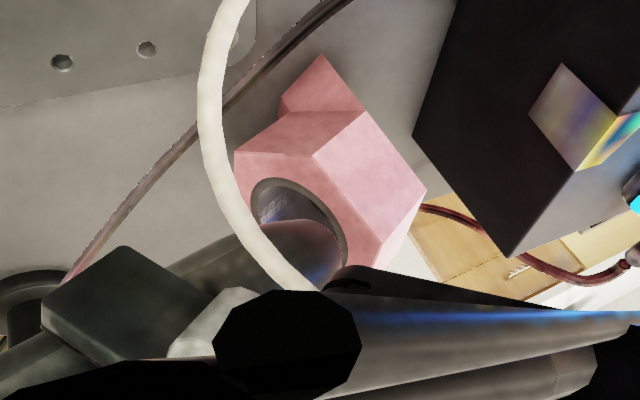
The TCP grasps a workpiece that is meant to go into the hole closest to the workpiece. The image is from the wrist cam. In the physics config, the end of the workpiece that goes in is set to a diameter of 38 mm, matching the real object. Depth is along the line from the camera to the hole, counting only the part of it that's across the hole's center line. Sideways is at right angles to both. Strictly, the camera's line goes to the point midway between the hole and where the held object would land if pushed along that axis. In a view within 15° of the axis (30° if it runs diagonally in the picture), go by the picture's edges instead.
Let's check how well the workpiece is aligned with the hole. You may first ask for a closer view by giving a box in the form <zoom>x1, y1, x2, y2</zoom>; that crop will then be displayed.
<zoom>250, 100, 510, 360</zoom>
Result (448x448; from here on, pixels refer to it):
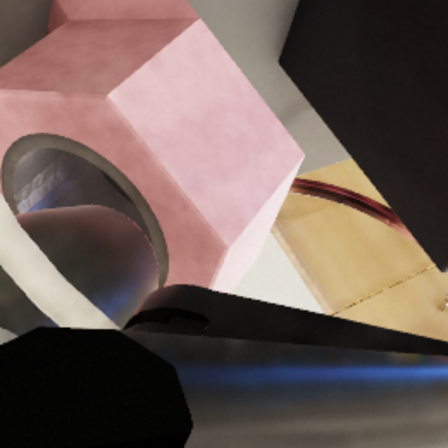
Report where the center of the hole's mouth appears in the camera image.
(80, 223)
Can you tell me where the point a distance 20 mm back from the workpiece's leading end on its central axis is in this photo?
(53, 301)
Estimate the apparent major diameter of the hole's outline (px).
175
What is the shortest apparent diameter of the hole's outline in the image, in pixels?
99
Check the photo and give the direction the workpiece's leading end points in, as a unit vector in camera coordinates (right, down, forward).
[0.51, -0.30, 0.81]
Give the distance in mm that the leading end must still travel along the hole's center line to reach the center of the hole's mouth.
13.8 mm
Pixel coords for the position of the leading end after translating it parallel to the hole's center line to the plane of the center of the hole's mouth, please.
(145, 221)
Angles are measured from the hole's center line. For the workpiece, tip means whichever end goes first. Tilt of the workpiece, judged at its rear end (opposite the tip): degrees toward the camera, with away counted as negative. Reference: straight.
16°
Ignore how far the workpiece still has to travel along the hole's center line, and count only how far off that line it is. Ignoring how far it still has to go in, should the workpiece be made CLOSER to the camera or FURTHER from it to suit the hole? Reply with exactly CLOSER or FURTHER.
FURTHER
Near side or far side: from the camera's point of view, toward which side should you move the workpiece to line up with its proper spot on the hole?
Far side
